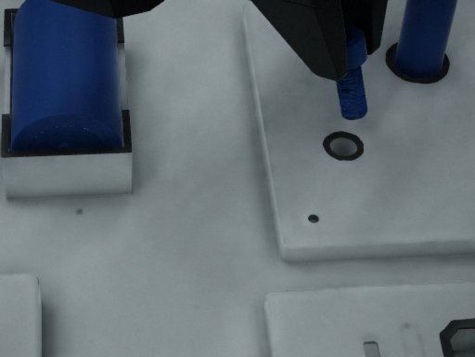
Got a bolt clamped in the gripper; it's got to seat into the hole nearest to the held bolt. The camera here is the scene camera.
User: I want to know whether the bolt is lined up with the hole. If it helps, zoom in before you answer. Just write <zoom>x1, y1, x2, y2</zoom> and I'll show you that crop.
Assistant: <zoom>260, 20, 430, 190</zoom>
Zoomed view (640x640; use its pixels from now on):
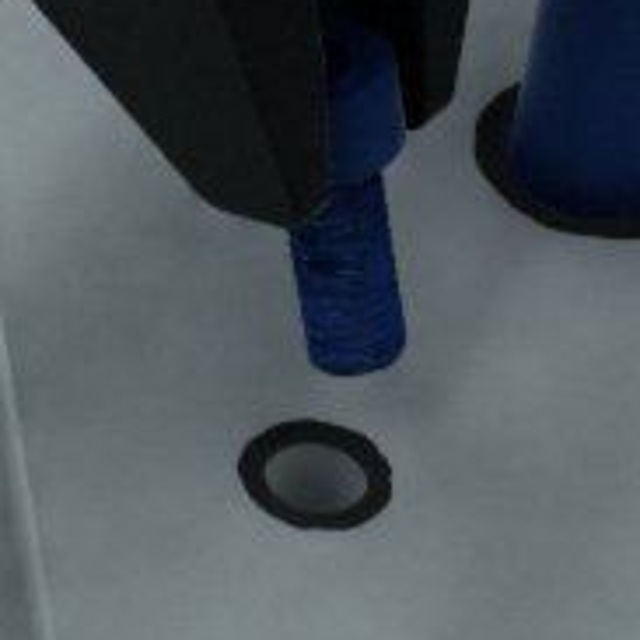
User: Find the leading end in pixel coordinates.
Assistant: (358, 351)
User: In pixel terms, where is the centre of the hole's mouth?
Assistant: (316, 474)
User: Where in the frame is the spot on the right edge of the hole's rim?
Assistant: (368, 484)
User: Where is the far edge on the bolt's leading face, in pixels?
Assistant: (365, 320)
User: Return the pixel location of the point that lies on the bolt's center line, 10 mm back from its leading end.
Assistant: (343, 251)
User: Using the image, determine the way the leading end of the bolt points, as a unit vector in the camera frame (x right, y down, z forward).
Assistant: [0.18, 0.77, 0.61]
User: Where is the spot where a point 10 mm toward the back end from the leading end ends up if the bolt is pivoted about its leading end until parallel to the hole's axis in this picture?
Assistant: (374, 265)
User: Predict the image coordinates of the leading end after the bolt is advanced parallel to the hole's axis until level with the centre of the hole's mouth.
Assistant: (340, 441)
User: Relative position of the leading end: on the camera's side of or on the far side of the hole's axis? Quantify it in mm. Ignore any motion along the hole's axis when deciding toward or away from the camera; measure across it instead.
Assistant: 4.3 mm to the far side
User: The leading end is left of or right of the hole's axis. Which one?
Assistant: Right
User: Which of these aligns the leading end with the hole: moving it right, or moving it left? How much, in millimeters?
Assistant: 1.5 mm left
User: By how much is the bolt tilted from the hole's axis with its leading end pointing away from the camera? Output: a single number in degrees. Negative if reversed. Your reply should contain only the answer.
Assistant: -8
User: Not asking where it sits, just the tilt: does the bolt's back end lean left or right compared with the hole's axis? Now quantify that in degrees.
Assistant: 16° left
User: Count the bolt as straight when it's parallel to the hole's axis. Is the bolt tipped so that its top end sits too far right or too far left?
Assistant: left
